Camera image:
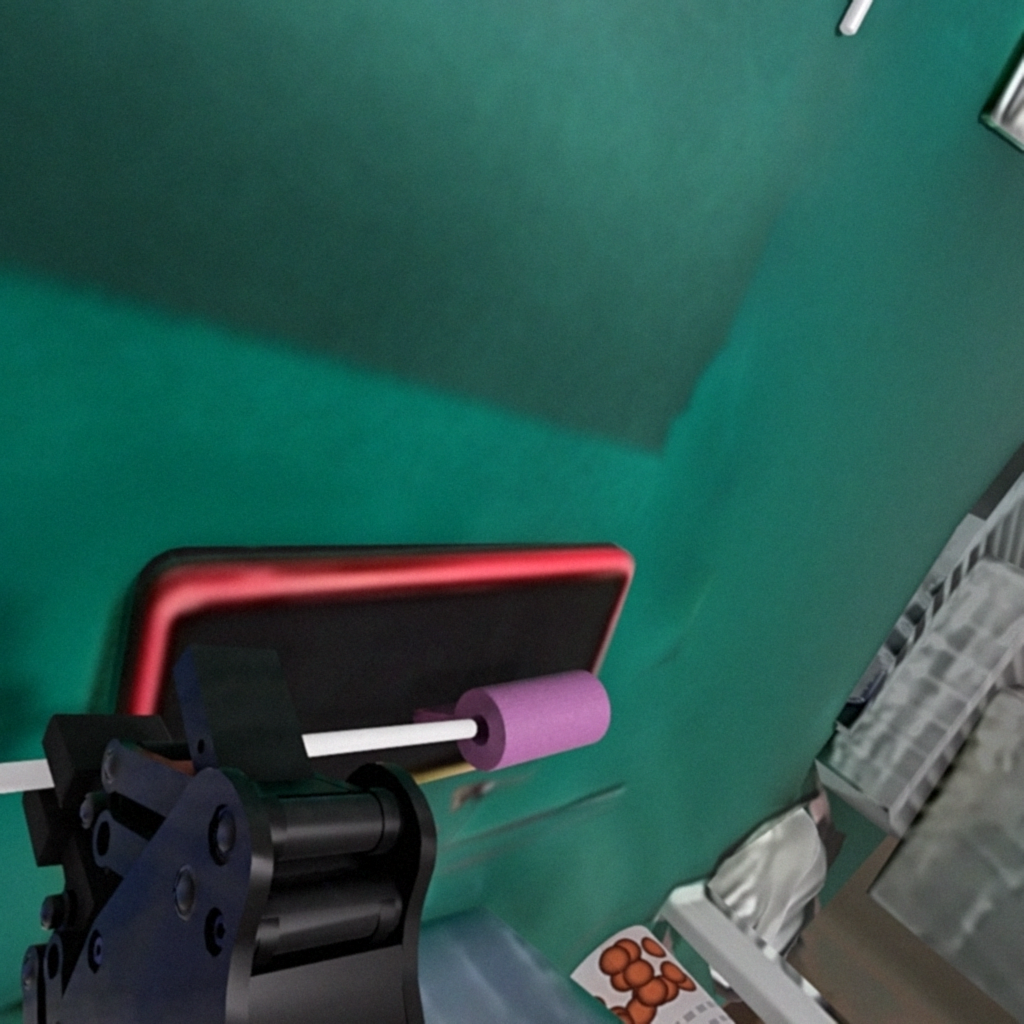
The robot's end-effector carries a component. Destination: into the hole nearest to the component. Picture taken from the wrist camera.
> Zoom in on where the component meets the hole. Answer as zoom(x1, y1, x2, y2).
zoom(400, 680, 520, 800)
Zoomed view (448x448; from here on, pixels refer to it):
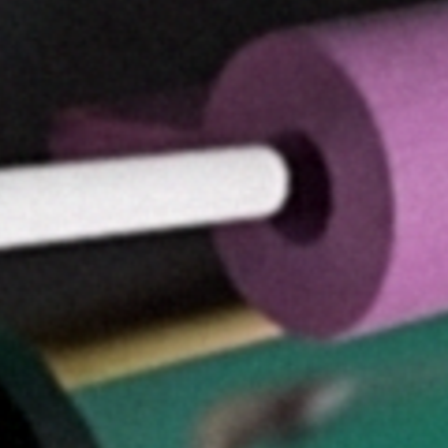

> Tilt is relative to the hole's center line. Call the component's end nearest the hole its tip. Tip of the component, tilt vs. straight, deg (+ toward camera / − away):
-10°

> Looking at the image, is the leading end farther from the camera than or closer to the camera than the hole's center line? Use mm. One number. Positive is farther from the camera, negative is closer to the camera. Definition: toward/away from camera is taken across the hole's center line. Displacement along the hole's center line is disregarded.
+0.3

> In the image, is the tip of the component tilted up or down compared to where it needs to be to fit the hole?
down

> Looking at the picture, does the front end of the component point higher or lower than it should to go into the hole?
lower
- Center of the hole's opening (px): (294, 187)
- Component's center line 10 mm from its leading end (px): (172, 189)
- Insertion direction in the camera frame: [0.74, 0.00, 0.68]
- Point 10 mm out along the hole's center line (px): (186, 211)
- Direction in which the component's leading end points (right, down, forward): [0.63, 0.12, 0.77]
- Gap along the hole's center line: 2.2 mm
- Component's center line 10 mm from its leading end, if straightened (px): (158, 204)
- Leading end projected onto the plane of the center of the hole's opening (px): (290, 174)
